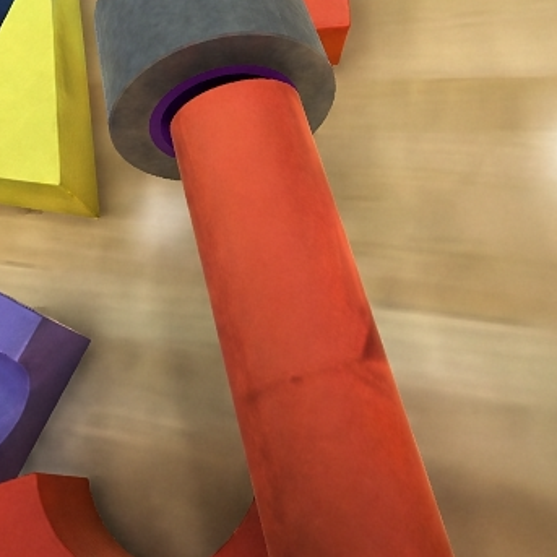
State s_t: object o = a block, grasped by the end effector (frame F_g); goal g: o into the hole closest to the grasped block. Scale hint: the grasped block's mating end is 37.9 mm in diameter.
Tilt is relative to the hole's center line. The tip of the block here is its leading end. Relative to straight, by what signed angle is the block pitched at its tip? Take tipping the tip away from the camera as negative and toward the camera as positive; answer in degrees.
+9°
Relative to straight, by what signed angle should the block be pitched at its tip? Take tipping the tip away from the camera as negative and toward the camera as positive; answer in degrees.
-9°
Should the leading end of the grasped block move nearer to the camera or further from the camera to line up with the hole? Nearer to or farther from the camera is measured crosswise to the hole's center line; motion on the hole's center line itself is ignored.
further
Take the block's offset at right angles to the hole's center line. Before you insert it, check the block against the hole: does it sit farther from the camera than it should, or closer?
Closer
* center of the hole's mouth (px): (224, 118)
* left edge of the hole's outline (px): (162, 136)
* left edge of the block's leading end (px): (170, 133)
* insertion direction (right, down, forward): [-0.20, -0.82, 0.53]
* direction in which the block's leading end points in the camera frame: [-0.23, -0.90, 0.38]
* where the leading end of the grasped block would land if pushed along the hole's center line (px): (230, 102)
